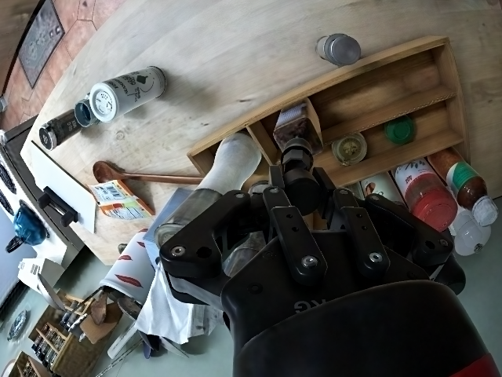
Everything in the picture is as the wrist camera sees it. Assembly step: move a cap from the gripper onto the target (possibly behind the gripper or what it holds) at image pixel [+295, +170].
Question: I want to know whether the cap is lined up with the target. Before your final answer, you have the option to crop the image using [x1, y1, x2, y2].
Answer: [240, 120, 340, 220]
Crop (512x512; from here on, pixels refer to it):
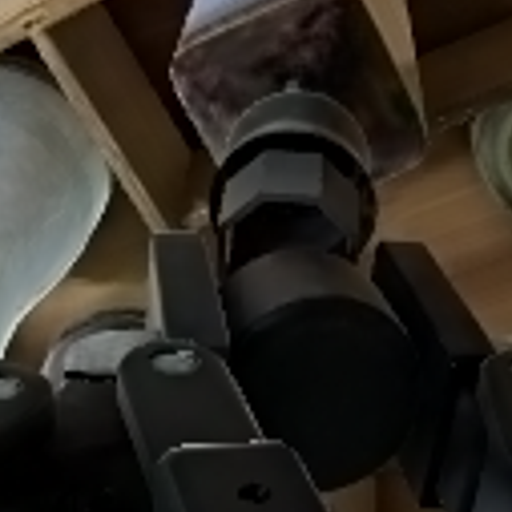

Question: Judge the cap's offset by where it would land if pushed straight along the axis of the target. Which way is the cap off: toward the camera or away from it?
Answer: Away from the camera, 3 mm.

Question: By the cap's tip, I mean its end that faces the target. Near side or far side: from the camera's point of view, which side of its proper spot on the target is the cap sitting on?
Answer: Far side

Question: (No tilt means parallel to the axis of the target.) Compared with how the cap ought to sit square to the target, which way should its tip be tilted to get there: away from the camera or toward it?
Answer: Toward it
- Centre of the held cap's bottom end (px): (294, 341)
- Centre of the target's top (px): (286, 257)
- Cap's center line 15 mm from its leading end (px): (315, 391)
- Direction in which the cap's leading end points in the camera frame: [0.00, -0.42, 0.91]
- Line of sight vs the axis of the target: 30 degrees
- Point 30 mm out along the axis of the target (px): (274, 378)
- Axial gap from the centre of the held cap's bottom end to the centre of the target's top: 16 mm
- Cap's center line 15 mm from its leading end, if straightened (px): (288, 408)
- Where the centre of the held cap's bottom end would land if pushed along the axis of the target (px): (299, 278)
